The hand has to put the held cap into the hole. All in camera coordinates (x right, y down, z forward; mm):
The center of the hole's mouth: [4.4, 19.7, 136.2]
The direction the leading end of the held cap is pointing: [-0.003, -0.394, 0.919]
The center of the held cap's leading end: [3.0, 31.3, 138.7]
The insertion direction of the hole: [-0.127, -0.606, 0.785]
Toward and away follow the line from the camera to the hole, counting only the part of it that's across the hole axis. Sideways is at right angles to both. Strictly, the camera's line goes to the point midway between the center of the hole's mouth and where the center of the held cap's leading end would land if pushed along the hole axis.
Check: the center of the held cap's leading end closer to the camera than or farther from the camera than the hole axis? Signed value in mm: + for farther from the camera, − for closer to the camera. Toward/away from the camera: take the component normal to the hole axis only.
10
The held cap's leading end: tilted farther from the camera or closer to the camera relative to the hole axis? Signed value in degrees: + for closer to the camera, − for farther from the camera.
-15
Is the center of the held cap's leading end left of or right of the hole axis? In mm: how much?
left, 4 mm
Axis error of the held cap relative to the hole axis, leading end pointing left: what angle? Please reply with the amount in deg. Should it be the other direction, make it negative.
-5
